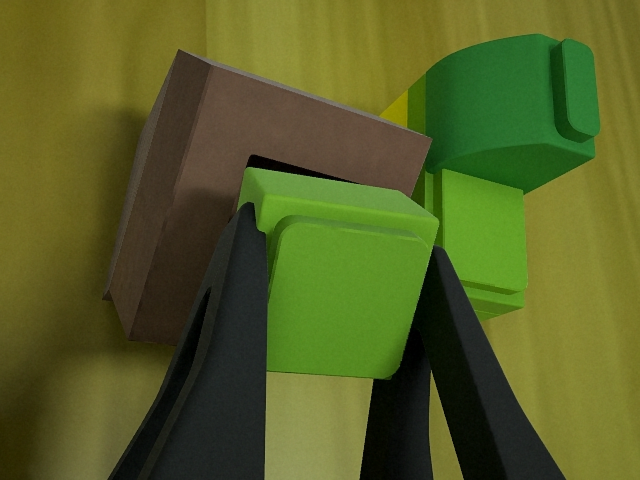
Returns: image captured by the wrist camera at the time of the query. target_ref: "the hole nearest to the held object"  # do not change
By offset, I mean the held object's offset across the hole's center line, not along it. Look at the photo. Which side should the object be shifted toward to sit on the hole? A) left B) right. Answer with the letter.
B
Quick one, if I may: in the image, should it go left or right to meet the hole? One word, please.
right
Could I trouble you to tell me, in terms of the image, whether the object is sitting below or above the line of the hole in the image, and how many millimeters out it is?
Above, 5.4 mm
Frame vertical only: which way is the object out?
Toward the top
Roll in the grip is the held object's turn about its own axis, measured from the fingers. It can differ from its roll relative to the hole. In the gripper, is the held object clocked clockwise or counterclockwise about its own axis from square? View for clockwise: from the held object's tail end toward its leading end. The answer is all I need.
Counterclockwise
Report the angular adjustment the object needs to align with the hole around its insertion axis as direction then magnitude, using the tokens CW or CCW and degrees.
CW 8
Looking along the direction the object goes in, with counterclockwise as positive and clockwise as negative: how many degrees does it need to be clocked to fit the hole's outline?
-8°
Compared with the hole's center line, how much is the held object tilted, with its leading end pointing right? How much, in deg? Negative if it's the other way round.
+9
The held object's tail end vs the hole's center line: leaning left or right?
Left
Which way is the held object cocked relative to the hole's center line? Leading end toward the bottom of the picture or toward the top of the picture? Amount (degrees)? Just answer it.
2° down
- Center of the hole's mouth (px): [292, 237]
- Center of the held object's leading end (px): [309, 256]
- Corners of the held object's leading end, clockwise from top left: [245, 165], [401, 190], [364, 335], [215, 322]
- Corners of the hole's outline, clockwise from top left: [250, 153], [373, 187], [328, 310], [206, 290]
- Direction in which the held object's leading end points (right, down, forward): [-0.26, -0.33, 0.91]
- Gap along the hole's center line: 23.1 mm
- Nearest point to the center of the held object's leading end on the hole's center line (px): [334, 276]
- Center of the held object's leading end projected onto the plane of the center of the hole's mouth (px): [268, 218]
